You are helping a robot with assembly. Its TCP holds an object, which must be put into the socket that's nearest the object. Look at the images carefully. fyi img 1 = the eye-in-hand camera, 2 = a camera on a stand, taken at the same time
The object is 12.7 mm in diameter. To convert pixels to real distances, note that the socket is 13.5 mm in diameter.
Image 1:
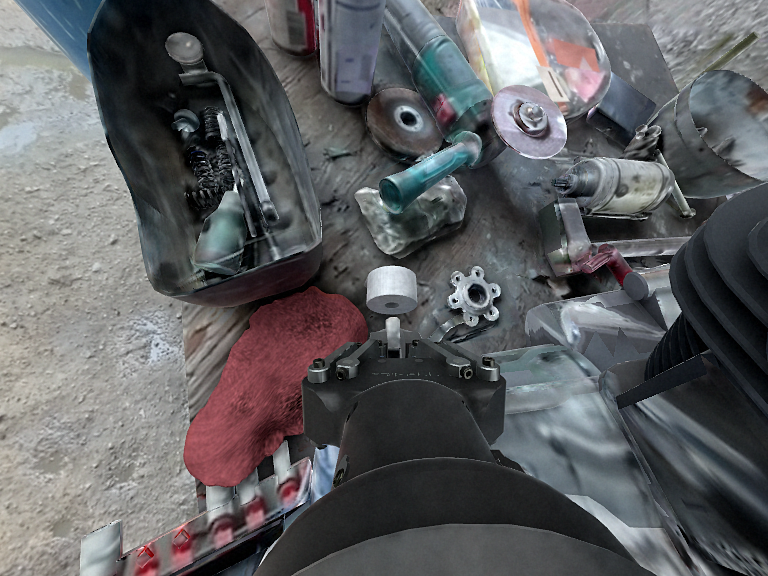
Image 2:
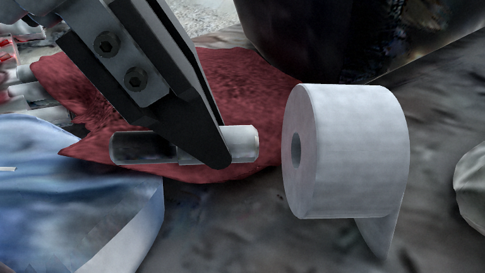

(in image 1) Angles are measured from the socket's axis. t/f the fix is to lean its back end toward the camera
true

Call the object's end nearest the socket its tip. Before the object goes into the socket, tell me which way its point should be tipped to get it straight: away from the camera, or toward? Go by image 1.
Away

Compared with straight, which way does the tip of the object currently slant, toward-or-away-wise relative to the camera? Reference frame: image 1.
Toward the camera

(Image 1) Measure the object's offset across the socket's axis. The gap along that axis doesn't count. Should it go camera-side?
No.

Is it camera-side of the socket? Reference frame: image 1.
Yes.
